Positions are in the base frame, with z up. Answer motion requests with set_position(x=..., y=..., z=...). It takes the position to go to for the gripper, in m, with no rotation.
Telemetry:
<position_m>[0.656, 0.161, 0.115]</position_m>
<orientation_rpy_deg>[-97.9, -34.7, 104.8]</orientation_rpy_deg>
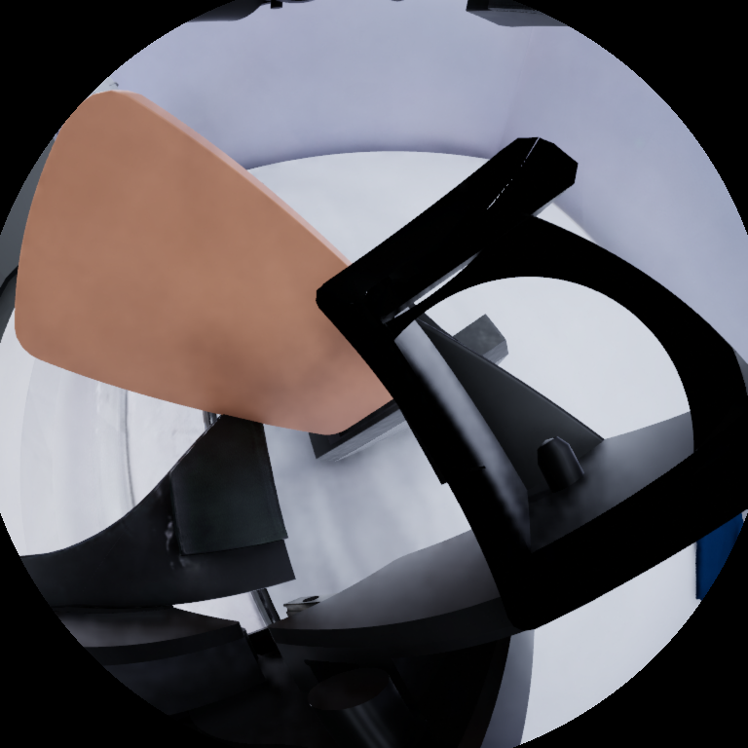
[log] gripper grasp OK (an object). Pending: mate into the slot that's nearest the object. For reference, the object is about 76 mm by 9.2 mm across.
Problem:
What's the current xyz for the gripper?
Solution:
[0.656, 0.161, 0.115]
